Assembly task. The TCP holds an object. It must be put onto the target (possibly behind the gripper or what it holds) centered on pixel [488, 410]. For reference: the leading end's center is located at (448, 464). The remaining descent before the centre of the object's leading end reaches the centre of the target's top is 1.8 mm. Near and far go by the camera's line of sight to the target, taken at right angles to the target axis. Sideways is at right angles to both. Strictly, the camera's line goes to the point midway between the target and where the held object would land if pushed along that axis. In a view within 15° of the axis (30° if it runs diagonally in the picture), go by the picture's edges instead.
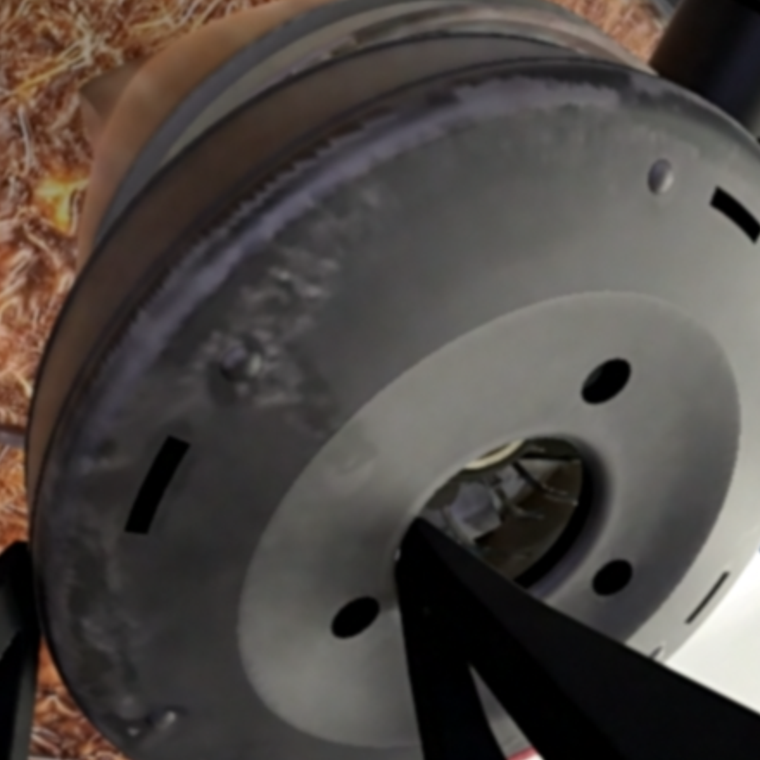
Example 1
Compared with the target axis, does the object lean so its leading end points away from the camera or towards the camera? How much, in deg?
away, 1 degree

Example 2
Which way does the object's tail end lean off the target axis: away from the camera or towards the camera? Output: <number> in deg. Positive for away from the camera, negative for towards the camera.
-1

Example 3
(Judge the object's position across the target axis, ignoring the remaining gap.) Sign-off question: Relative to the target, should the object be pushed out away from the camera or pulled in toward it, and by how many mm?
In toward the camera, 2 mm

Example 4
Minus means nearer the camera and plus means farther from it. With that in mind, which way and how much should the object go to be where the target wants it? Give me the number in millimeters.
-2 mm

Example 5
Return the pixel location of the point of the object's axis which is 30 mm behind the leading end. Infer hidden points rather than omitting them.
(524, 568)

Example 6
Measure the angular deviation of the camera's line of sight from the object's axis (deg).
45 degrees

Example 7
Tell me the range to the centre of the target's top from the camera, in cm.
14.1 cm

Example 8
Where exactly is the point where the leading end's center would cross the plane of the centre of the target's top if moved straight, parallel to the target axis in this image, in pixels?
(444, 458)

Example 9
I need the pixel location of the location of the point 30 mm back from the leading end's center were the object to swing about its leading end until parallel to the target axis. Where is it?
(525, 570)

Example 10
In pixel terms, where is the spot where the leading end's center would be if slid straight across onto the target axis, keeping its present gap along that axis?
(493, 415)
